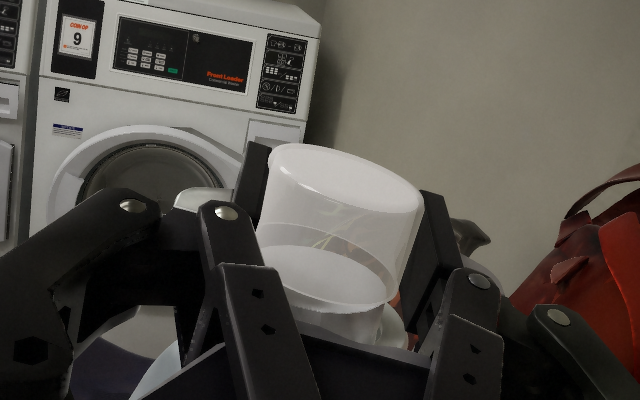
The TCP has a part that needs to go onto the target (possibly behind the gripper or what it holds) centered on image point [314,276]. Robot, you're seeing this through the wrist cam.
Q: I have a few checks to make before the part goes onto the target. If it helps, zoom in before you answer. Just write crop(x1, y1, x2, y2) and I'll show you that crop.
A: crop(180, 100, 460, 380)
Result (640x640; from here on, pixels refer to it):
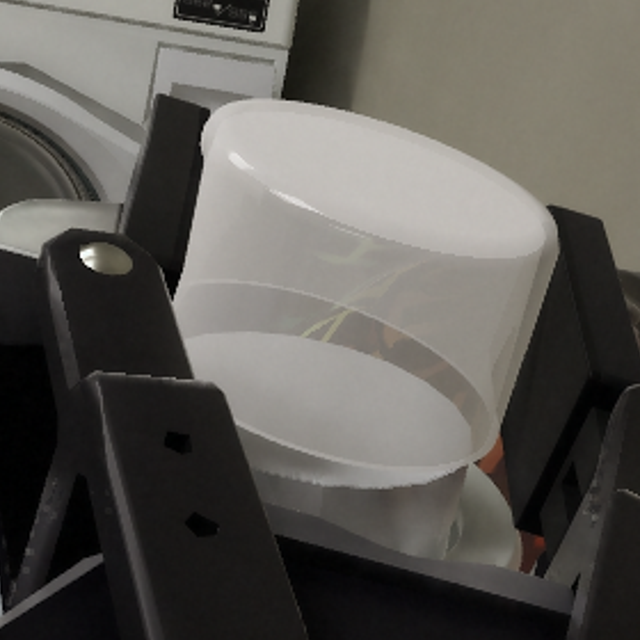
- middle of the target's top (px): (307, 402)
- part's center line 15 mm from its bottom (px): (357, 257)
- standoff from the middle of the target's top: 2.9 mm
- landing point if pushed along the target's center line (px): (314, 390)
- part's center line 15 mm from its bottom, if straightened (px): (344, 253)
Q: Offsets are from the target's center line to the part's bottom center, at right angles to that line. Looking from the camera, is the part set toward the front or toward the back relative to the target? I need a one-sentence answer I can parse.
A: It is set toward the back.
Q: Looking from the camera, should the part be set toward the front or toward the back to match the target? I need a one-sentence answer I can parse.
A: It should be set toward the front.
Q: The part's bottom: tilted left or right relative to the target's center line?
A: left
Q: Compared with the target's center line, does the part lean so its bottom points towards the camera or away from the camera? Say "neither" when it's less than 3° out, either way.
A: neither
